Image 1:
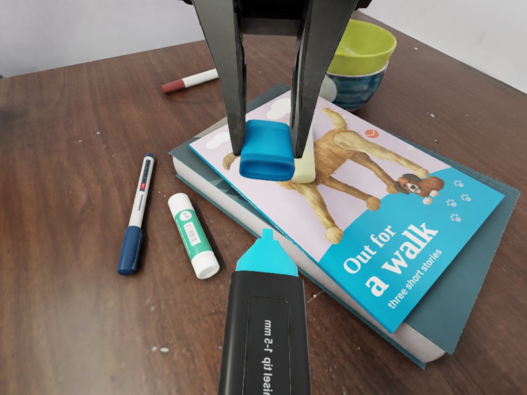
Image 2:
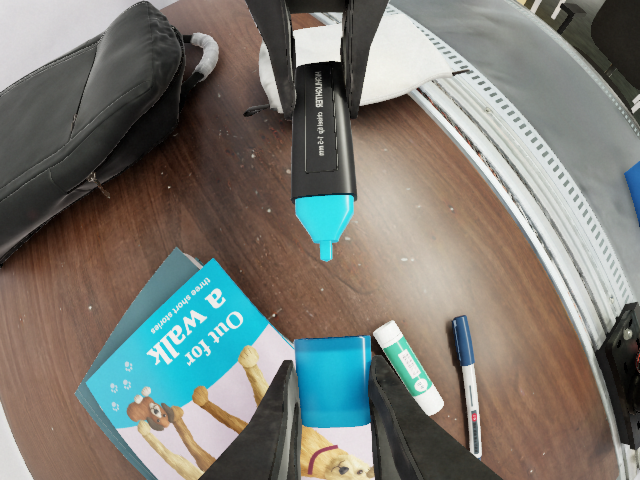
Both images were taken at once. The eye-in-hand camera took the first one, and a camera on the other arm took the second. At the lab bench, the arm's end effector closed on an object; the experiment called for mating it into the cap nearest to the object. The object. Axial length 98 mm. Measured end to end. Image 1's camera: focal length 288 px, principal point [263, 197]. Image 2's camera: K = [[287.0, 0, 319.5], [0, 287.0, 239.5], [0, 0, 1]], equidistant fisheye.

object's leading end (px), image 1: [267, 228]
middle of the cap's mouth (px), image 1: [266, 170]
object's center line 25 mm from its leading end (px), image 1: [266, 281]
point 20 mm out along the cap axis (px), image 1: [266, 203]
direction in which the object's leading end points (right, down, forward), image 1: [0.03, -0.70, 0.71]
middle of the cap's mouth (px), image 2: [332, 337]
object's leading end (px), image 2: [326, 261]
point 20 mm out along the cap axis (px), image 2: [329, 283]
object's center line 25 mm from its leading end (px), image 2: [324, 200]
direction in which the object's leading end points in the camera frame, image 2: [0.03, 0.98, -0.19]
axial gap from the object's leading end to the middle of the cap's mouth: 29 mm
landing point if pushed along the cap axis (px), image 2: [330, 337]
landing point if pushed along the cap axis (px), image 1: [267, 179]
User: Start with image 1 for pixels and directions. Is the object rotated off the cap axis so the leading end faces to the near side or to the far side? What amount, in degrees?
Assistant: 7 degrees to the far side
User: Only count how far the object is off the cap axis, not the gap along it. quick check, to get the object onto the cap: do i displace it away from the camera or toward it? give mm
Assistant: toward the camera, 6 mm
